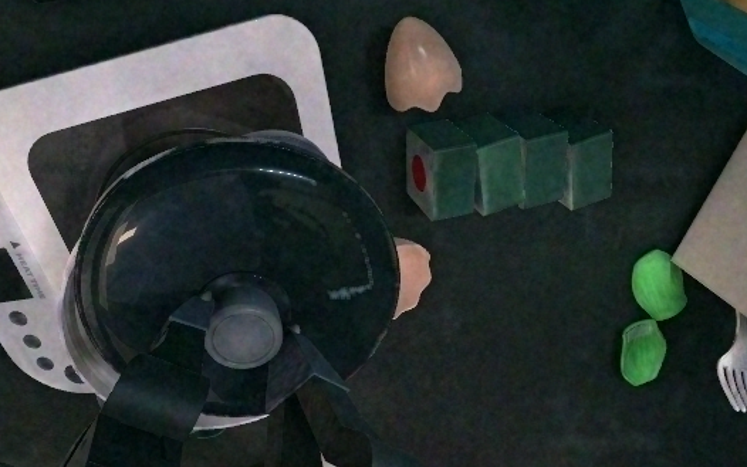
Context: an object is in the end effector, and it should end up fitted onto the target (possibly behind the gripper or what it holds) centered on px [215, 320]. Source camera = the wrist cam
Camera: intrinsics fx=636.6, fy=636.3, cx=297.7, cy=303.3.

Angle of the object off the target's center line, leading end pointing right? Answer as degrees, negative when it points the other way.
+7

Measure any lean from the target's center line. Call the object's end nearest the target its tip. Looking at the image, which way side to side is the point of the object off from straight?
Right

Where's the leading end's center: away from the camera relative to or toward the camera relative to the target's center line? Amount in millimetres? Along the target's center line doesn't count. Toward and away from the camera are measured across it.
Toward, 17.9 mm

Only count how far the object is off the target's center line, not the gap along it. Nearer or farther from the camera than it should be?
nearer
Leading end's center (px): (241, 289)
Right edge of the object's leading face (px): (396, 265)
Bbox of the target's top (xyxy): [57, 180, 356, 430]
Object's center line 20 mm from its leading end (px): (242, 321)
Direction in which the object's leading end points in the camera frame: [-0.09, -0.56, 0.83]
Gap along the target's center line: 9.6 mm
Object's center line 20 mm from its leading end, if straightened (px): (249, 320)
